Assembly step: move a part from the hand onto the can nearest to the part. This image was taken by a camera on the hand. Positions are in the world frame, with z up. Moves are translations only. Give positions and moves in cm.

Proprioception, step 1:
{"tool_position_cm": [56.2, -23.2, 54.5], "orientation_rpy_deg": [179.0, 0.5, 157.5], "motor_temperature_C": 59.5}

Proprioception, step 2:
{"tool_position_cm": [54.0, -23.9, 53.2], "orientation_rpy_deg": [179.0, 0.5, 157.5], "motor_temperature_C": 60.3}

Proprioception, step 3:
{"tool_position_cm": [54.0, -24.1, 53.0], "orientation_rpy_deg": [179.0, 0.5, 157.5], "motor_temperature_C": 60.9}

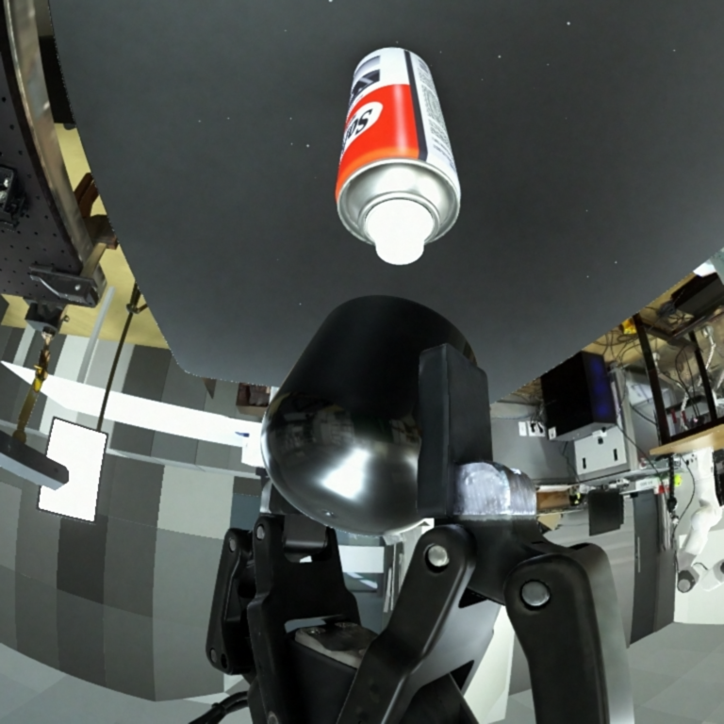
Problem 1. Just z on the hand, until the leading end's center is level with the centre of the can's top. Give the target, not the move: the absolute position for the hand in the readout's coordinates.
[54.0, -24.1, 48.5]
